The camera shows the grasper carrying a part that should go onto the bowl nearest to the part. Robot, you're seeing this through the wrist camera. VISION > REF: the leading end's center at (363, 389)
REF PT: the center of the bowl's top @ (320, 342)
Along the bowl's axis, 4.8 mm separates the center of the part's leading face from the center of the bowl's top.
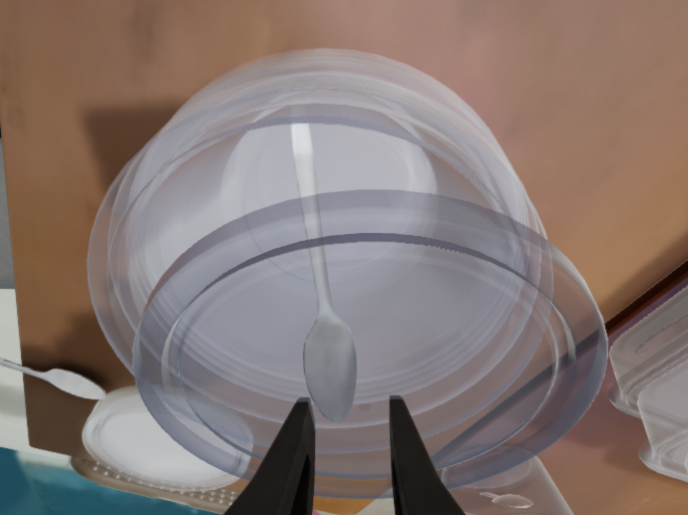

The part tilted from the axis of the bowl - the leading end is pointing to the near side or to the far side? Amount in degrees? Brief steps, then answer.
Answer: Leading end at (363, 389)
10 mm back along its center line: (364, 419)
If it were straight, that would be at (364, 418)
The difference has a component of 1.0 px to the far side
At about 2.18 px/mm, that's 1.0 / 2.18 = 0.5 mm
Its back end leans asin(0.5 / 10) = 3° that way, so its leading end points to the near side
So: near side, 3°
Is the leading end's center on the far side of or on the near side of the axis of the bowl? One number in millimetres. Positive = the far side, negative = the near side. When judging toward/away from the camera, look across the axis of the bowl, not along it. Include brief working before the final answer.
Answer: Leading end at (363, 389), bowl at (320, 342)
Gap along the axis ≈ 4.8 mm
Pushed straight on, it lands at (363, 376)
Its miss has a component of 33.1 px to the far side
Scale that way ≈ 2.44 px/mm
Offset = 33.1 / 2.44 = 13.6 mm
So: 13.6
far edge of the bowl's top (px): (324, 455)
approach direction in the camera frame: [0.02, -0.72, 0.69]
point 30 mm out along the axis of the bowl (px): (314, 439)
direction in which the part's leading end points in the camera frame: [0.02, -0.75, 0.66]
